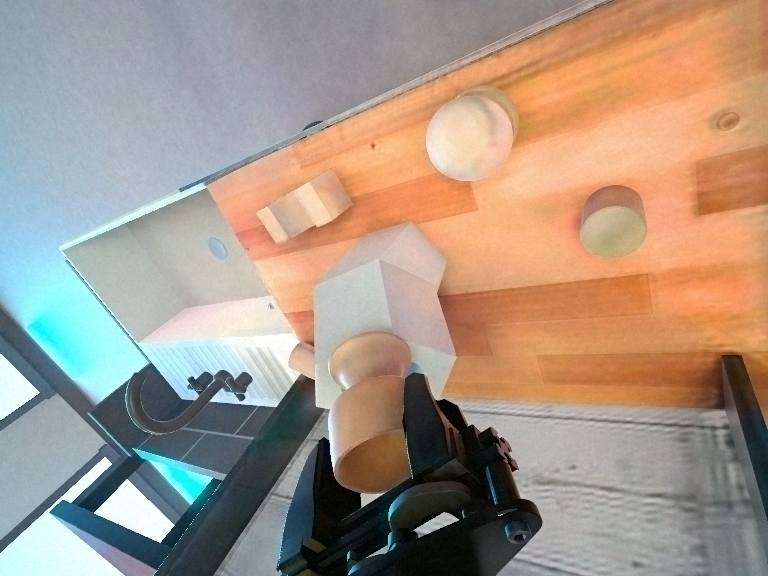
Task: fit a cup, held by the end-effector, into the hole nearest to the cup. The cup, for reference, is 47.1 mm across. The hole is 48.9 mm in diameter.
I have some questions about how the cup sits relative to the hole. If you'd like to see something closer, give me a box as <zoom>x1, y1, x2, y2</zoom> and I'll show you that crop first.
<zoom>190, 200, 470, 480</zoom>
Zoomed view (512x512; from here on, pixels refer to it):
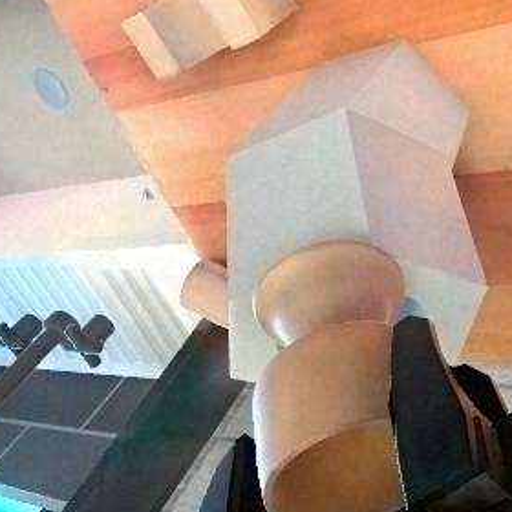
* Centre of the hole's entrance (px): (354, 335)
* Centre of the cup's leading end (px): (329, 295)
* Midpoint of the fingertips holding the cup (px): (356, 410)
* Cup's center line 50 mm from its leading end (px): (364, 459)
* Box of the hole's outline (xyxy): [275, 290, 430, 373]
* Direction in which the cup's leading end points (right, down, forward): [-0.18, -0.58, 0.79]
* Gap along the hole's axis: 4 mm
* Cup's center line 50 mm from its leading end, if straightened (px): (354, 478)
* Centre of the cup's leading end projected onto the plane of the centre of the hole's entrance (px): (328, 284)
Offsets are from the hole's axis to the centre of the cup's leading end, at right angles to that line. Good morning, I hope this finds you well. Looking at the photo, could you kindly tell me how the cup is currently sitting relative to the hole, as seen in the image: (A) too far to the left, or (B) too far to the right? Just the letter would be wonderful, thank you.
A
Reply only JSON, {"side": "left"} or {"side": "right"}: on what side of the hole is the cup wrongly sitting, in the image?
{"side": "left"}
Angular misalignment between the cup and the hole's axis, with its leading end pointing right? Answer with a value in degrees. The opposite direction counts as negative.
-3.2
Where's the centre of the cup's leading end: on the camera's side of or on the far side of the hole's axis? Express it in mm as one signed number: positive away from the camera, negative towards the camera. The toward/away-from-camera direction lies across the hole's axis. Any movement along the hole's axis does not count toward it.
-30
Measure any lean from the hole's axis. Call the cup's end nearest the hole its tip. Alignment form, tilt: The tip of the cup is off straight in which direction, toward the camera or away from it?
The tip is off straight by 9.4° away from the camera.
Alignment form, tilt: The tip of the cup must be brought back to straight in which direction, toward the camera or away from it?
The tip must be brought back 9.4° toward the camera.
